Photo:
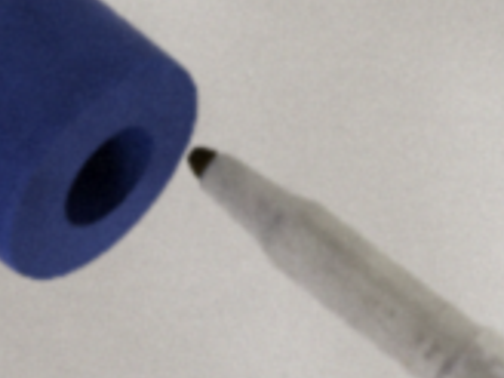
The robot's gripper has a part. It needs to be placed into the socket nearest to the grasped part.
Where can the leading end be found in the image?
[192, 153]

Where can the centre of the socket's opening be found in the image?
[110, 176]

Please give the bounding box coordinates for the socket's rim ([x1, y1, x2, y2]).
[64, 125, 153, 226]

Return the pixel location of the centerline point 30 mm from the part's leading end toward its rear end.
[448, 351]

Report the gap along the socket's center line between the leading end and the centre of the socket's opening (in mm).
2.4 mm

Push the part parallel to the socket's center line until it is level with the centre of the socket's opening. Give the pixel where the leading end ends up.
[169, 135]

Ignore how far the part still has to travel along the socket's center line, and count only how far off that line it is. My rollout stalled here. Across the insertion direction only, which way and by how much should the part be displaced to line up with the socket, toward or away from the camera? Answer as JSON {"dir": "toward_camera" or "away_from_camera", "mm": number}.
{"dir": "toward_camera", "mm": 4.6}

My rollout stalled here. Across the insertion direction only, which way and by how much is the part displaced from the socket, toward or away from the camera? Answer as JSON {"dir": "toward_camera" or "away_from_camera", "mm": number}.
{"dir": "away_from_camera", "mm": 4.6}

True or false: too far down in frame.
False
